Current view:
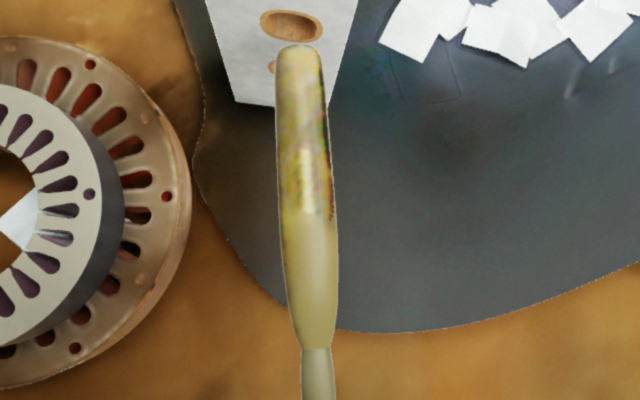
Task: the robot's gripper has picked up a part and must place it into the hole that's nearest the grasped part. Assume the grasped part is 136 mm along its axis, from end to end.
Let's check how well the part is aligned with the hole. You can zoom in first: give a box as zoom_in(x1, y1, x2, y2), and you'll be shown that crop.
zoom_in(190, 0, 450, 260)
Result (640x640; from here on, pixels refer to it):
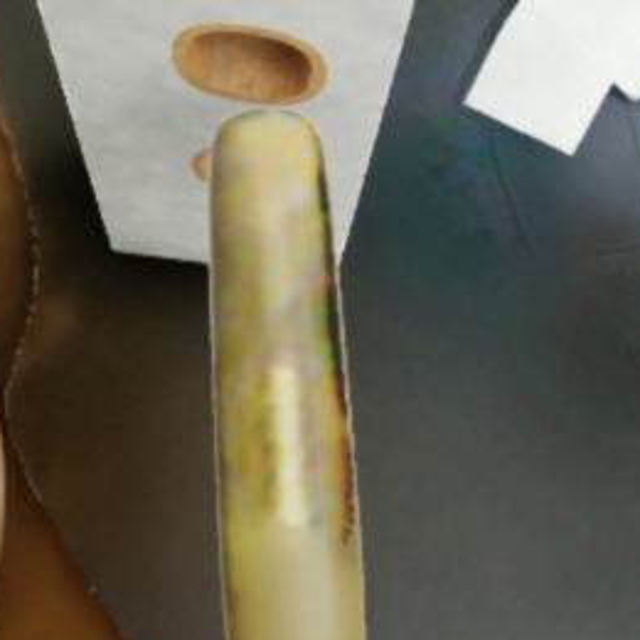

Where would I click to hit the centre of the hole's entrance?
(249, 66)

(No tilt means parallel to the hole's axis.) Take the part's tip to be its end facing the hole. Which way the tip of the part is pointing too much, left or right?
It points too much to the left.

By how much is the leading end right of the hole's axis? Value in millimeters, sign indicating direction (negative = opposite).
2

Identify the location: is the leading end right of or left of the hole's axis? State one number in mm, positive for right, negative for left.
2

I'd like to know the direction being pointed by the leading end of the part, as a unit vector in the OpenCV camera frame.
[-0.06, -0.99, 0.14]

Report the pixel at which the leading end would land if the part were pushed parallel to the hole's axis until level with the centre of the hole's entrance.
(274, 47)

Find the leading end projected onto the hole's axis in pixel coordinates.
(240, 142)

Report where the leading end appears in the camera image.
(264, 125)

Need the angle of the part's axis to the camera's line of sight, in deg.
62 degrees

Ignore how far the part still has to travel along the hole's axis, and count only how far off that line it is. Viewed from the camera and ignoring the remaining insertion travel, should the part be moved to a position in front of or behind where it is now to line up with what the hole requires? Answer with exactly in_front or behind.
behind

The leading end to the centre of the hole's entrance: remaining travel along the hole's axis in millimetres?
9 mm

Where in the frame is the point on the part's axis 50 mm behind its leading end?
(292, 612)

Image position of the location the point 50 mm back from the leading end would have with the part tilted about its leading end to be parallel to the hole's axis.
(207, 610)
